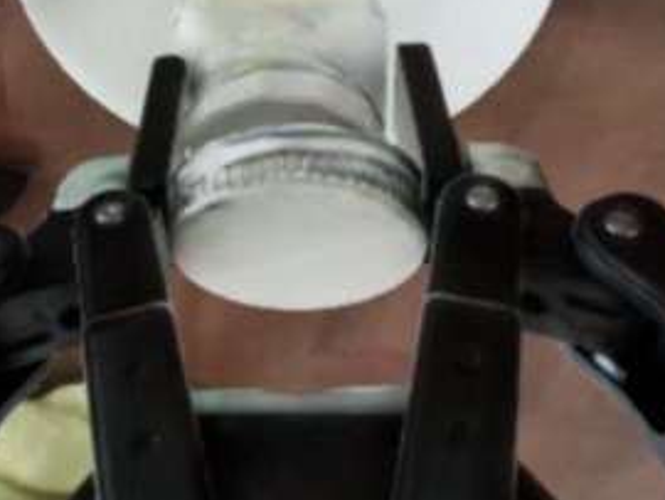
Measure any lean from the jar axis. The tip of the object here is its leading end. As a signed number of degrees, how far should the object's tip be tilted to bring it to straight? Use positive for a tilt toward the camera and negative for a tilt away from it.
-10.5°
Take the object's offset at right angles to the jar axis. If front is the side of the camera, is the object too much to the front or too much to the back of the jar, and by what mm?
Too much to the front, 2 mm.
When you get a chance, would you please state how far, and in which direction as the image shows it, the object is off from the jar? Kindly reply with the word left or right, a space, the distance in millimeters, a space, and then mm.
right 3 mm
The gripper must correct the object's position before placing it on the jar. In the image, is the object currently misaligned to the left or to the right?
To the right
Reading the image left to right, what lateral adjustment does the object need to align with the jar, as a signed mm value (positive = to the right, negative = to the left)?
-3 mm
